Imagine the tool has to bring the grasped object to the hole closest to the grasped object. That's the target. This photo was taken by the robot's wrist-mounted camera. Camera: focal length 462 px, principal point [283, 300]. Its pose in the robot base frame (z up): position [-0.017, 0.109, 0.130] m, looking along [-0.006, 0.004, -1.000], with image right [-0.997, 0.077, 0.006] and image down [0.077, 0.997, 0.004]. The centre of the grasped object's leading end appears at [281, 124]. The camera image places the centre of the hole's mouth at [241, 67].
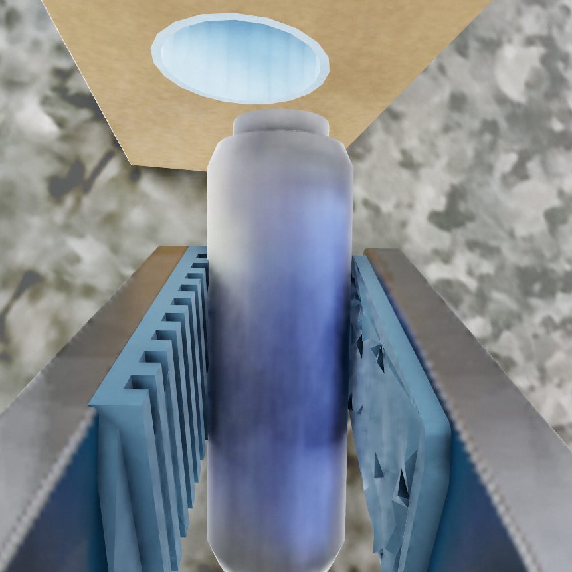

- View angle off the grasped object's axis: 73°
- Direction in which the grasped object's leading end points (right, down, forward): [0.01, -1.00, -0.07]
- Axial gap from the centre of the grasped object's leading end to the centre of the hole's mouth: 8 mm
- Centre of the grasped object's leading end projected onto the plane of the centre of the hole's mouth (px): [283, 70]
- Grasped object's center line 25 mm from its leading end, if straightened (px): [274, 296]

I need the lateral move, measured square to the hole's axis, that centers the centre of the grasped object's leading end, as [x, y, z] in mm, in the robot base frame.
[6.0, -0.7, 0.3]

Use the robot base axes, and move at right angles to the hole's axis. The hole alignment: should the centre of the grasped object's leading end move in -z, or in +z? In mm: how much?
0 mm

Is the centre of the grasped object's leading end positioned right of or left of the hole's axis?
Right

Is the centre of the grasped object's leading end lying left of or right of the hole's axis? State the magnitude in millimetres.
Right, 6 mm

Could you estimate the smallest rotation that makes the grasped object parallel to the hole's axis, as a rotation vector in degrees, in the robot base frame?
[4, 0, -2]

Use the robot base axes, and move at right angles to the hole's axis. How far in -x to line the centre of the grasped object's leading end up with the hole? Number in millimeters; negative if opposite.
-6

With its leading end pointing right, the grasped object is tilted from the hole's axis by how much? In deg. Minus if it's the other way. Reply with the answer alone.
-2

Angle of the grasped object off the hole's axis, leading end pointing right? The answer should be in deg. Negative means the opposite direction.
-2

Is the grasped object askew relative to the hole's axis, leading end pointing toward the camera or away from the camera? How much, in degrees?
Toward, 4°

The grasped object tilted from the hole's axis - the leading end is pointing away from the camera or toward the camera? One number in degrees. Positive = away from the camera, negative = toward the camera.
-4
